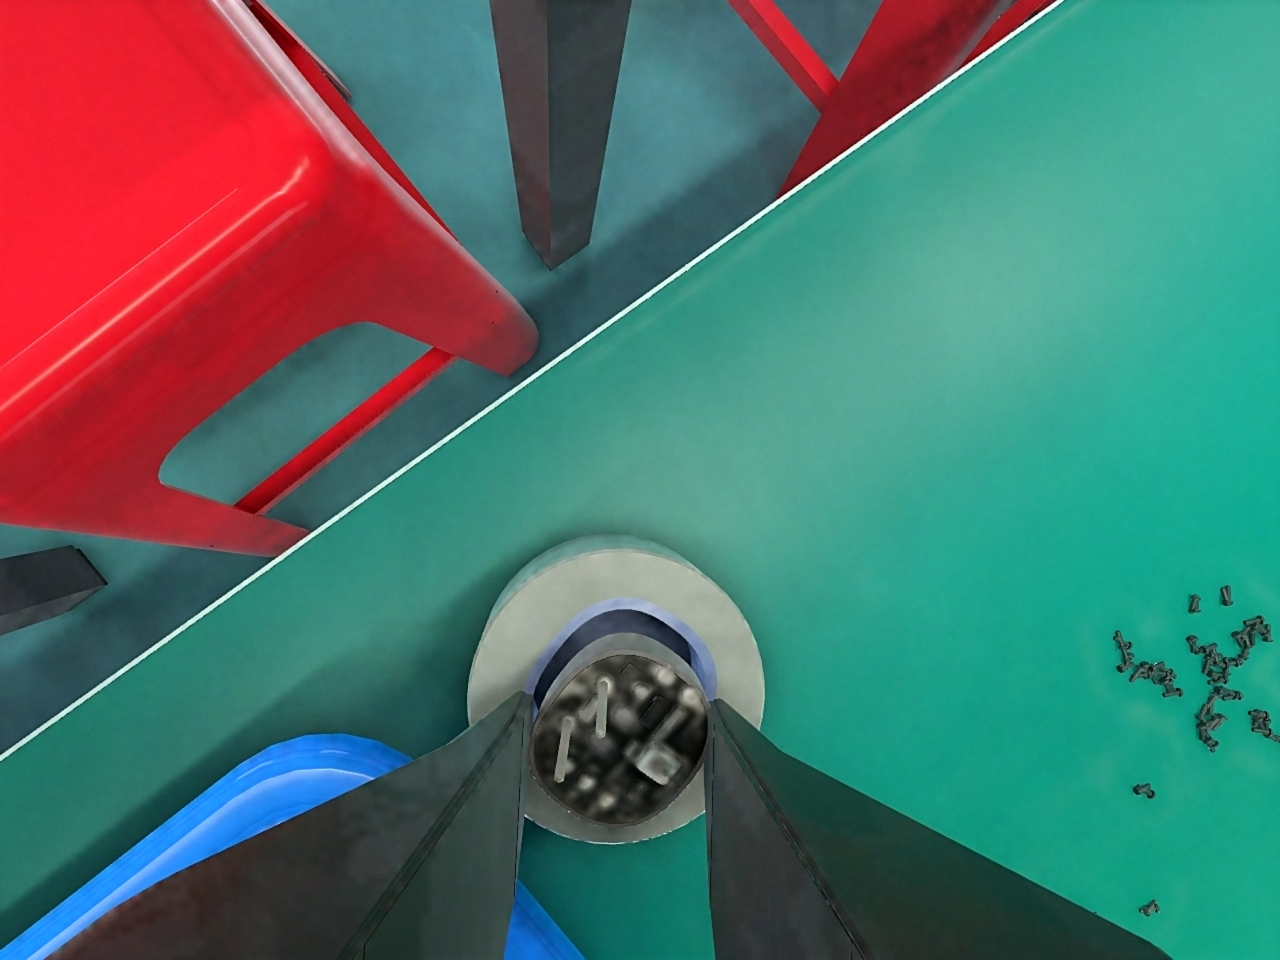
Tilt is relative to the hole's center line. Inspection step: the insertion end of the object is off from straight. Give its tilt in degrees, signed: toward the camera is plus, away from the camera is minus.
5°
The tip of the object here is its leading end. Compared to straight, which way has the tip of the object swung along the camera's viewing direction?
Toward the camera
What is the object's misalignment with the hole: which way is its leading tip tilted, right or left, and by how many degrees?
Right, 6 degrees
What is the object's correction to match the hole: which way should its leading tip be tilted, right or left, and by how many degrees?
Left, 6 degrees
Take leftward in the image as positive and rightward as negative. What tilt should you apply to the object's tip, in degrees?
6°
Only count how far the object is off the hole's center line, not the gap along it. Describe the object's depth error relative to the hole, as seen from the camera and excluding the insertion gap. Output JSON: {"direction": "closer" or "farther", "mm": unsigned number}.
{"direction": "farther", "mm": 0.6}
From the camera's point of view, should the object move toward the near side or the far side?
Toward the near side.
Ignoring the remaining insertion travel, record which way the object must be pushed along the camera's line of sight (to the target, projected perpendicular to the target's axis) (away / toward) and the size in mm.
Toward, 0.6 mm
